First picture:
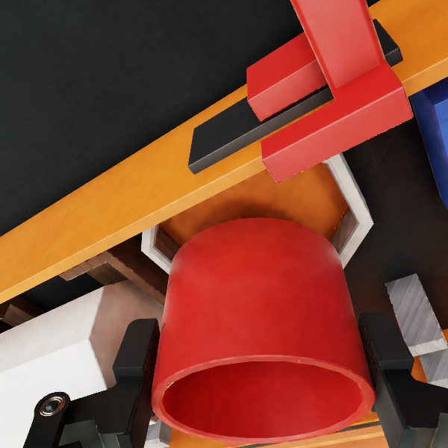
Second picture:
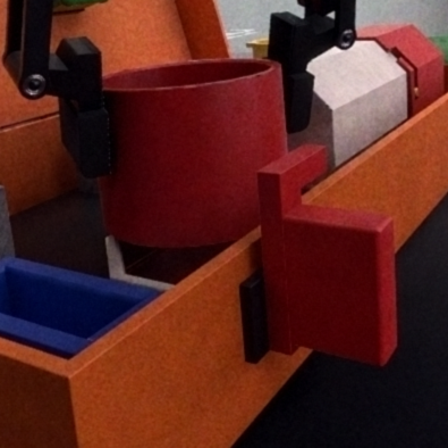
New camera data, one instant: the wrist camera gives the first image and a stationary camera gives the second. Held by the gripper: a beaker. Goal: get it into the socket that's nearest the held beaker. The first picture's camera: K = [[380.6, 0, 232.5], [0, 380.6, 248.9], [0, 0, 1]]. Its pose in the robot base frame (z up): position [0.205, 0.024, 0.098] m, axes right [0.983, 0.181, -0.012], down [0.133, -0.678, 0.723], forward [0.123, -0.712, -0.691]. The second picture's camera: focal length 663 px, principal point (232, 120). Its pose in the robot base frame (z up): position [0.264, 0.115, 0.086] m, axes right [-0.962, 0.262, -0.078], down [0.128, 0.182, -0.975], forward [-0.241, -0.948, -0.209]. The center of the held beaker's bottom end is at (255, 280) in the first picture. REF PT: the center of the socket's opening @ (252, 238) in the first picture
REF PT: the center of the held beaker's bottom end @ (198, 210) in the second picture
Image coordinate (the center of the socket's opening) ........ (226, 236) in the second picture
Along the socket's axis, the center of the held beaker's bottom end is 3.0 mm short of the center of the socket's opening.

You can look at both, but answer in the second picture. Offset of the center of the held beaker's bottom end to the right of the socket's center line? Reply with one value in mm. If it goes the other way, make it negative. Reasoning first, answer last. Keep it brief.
Leading end at (198, 210), socket at (226, 236)
Gap along the axis ≈ 3.0 mm
Pushed straight in, it lands at (199, 220)
Its miss has a component of 25.9 px to the left
Scale that way ≈ 3.44 px/mm
Offset = 25.9 / 3.44 = 7.5 mm
So: -7.5
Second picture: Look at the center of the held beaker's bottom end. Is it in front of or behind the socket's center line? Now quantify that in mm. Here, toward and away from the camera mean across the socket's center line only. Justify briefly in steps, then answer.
The second picture: leading end at (198, 210), socket at (226, 236)
The first picture: leading end at (255, 280), socket at (252, 238)
Let g be the gap along the axis, d the offset away from the second picture's camera, and s the offset to the right in the second picture
s ≈ -7.5 mm
In the second picture it looks 8.2 mm out along the axis: 0.93 g + 0.37 d + 0.01 s = 8.2
In the first picture it looks 0.4 mm across the axis (right is positive): -0.43 d - 0.9 s = 0.4
Solving: g = 3.0 mm, d = 14.8 mm
So: Behind, 14.8 mm
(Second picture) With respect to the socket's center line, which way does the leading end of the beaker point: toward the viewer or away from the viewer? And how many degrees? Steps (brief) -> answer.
Leading end at (198, 210)
30 mm back along its center line: (187, 113)
If it were straight, that would be at (189, 113)
The difference has a component of 0.0 px away from the viewer
At about 0.67 px/mm, that's 0.0 / 0.67 = 0.0 mm
Its tail end leans asin(0.0 / 30) = 0° that way
So: 0 degrees
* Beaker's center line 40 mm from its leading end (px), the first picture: (261, 401)
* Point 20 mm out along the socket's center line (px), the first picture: (254, 290)
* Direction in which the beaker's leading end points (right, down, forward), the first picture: [0.00, -0.73, 0.69]
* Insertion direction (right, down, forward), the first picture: [0.01, -0.72, 0.69]
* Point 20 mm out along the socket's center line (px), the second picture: (220, 167)
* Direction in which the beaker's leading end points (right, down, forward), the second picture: [0.09, 0.97, 0.21]
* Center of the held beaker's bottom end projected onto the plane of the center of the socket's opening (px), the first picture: (254, 272)
